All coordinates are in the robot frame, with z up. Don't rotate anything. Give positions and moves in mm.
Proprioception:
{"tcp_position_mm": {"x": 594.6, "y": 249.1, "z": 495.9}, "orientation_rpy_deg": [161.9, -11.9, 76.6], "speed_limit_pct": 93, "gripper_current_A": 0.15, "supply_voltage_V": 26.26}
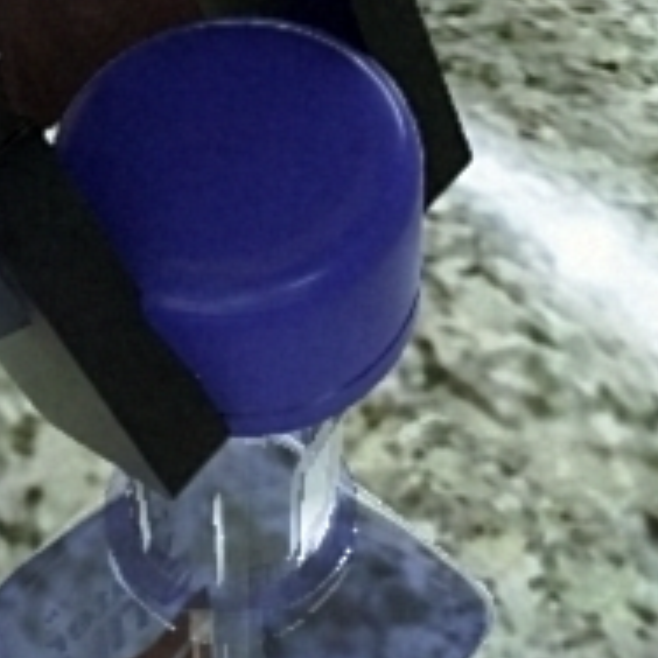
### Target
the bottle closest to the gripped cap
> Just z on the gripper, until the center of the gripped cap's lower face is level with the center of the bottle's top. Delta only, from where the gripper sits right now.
{"x": 0.0, "y": 0.0, "z": -26.0}

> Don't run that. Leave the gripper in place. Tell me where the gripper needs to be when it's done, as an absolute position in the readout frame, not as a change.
{"x": 594.6, "y": 249.1, "z": 495.9}

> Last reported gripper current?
0.15 A
